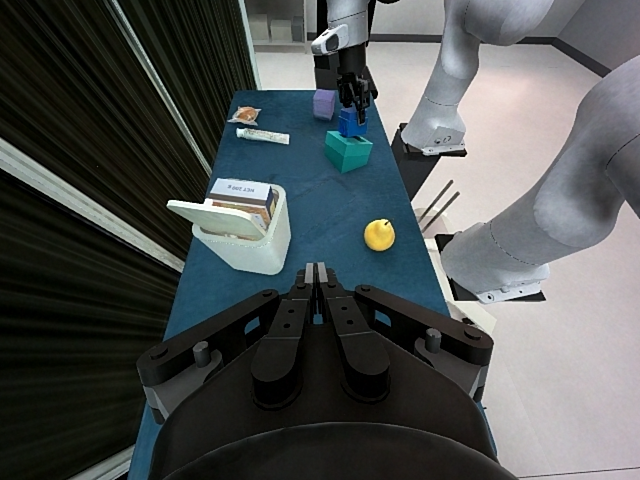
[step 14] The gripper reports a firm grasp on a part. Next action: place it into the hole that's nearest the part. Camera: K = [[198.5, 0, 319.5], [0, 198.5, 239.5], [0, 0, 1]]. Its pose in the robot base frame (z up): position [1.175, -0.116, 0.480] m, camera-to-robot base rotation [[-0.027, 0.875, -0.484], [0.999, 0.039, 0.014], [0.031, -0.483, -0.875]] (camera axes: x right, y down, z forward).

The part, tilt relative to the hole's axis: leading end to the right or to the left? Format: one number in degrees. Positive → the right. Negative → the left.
13

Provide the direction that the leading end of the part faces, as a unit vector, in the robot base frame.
[0.29, 0.09, -0.95]

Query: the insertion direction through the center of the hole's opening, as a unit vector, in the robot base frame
[0.29, -0.14, -0.95]

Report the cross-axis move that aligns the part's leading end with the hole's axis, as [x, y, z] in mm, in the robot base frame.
[12.2, 4.1, 3.1]

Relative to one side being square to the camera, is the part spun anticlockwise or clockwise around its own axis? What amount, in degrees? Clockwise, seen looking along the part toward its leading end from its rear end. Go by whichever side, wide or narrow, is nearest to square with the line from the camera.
30 degrees anticlockwise

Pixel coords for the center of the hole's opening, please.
(352, 138)

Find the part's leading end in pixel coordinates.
(352, 132)

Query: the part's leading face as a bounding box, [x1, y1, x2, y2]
[338, 128, 366, 137]

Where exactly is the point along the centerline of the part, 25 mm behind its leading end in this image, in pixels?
(352, 123)

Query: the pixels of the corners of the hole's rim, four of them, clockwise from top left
(338, 134), (354, 134), (367, 142), (351, 142)

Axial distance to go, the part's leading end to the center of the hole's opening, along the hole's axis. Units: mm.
Hard to tell at this size: roughly 0 to 41 mm. A closer look would settle it.

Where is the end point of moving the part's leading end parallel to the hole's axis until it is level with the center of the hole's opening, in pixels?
(351, 136)
